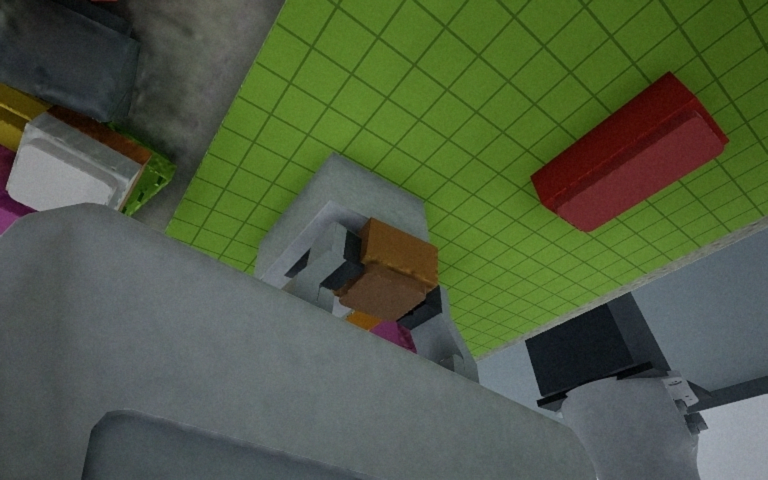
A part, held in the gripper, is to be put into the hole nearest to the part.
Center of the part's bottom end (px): (385, 252)
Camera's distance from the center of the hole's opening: 18.8 cm
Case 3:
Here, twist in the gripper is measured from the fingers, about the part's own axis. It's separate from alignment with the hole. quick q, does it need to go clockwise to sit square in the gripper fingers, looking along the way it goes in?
yes
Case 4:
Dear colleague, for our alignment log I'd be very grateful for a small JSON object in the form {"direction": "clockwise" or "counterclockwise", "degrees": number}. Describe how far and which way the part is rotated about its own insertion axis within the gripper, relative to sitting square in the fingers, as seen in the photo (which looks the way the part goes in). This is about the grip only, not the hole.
{"direction": "counterclockwise", "degrees": 10}
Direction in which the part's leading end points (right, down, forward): [0.08, -0.76, 0.65]
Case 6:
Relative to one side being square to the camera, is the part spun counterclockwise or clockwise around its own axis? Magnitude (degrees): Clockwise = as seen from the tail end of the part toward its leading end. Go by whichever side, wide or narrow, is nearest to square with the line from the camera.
27° clockwise
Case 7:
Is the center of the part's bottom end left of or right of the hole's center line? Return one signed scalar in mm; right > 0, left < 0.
23.0
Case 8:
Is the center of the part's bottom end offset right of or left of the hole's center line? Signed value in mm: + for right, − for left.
23.0
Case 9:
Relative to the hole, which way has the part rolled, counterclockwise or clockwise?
Counterclockwise
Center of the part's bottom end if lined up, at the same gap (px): (333, 276)
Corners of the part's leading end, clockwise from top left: (371, 216), (438, 246), (398, 282), (336, 257)
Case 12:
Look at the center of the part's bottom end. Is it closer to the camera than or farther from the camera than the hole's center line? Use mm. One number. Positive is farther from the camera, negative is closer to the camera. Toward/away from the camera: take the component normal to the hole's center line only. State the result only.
-17.4
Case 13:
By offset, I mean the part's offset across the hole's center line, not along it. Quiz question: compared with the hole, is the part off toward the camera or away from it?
Toward it
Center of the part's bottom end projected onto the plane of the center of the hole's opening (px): (385, 245)
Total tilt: 7°
